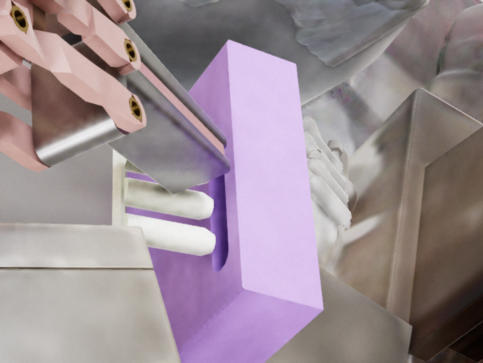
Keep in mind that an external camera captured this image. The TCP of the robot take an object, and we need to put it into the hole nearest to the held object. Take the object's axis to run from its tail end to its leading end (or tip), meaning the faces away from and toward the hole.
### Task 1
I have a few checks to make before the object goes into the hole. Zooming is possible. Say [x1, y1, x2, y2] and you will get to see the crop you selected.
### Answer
[50, 80, 320, 350]
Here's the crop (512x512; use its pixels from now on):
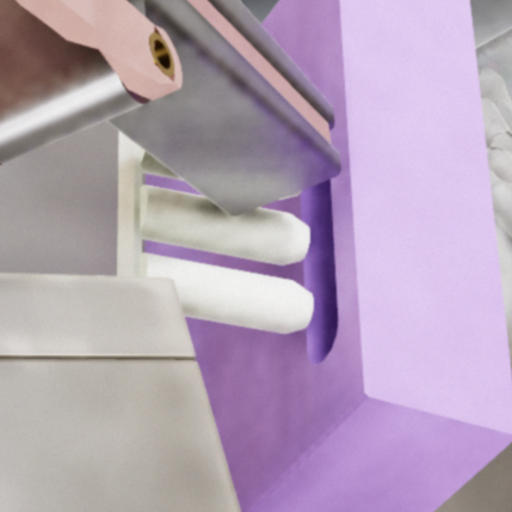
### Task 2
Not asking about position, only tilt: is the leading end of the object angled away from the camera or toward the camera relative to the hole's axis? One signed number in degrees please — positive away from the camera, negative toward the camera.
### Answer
-4
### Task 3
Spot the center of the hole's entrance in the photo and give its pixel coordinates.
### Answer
(317, 234)
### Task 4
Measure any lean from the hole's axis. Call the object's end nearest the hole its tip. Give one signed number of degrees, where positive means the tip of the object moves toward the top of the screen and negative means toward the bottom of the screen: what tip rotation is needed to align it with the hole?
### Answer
-5
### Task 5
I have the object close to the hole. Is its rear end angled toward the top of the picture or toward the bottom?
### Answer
Bottom
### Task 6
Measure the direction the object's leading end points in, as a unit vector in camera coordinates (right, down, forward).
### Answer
[0.92, 0.19, 0.35]
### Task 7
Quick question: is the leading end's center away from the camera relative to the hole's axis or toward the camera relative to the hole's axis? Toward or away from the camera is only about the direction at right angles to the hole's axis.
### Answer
away
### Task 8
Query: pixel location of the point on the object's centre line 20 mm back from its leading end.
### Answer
(186, 187)
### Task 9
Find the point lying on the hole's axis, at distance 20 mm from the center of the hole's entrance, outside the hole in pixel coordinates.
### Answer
(208, 202)
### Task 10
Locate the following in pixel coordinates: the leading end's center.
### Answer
(301, 210)
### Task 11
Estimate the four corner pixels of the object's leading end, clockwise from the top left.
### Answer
(304, 86), (316, 318), (299, 341), (288, 111)
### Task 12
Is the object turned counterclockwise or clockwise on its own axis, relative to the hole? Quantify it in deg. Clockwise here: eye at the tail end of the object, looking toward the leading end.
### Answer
clockwise, 2°
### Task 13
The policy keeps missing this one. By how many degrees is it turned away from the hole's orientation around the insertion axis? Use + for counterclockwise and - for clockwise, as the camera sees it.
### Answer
-2°
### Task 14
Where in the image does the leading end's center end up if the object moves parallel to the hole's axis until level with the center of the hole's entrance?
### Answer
(320, 215)
